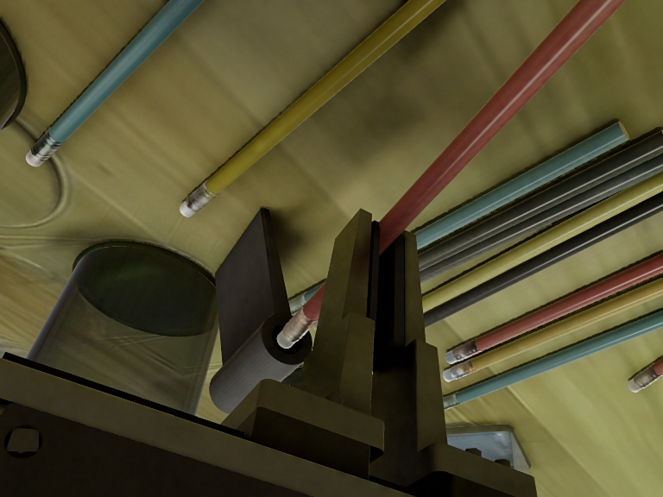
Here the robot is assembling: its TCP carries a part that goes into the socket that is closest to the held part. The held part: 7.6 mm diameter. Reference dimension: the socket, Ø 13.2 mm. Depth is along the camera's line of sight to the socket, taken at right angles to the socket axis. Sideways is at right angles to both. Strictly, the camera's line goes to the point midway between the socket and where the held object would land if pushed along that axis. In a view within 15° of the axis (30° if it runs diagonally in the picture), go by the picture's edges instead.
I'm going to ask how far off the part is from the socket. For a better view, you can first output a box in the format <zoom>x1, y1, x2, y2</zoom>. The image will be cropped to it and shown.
<zoom>240, 280, 340, 380</zoom>
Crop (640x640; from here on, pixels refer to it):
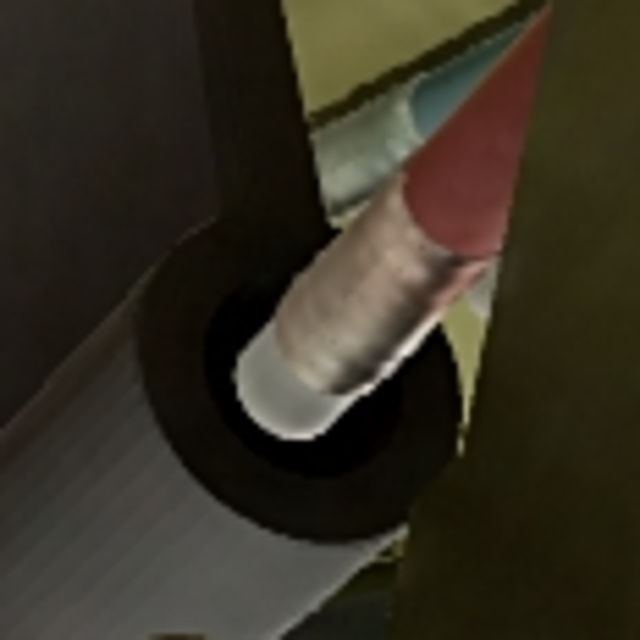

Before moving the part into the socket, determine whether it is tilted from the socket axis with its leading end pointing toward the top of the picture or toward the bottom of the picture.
Down

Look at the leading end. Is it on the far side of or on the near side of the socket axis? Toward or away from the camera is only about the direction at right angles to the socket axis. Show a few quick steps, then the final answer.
Leading end at (280, 394), socket at (304, 373)
Gap along the axis ≈ 2.7 mm
Pushed straight in, it lands at (261, 413)
Its miss has a component of 58.9 px to the near side
Scale that way ≈ 13.83 px/mm
Offset = 58.9 / 13.83 = 4.3 mm
Final answer: Near side

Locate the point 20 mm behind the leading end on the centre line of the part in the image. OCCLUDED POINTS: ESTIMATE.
(435, 226)

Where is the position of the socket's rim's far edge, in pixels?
(368, 311)

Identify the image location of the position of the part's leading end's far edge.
(312, 363)

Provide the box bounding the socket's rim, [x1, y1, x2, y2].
[203, 271, 402, 476]

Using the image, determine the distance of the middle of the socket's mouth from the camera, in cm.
22.8 cm

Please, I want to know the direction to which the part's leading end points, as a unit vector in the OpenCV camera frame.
[-0.49, 0.57, 0.66]

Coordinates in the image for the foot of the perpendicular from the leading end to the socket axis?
(323, 354)

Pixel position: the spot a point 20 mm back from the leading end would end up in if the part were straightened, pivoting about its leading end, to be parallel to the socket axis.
(434, 246)

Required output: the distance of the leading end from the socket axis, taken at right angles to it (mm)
4.3 mm
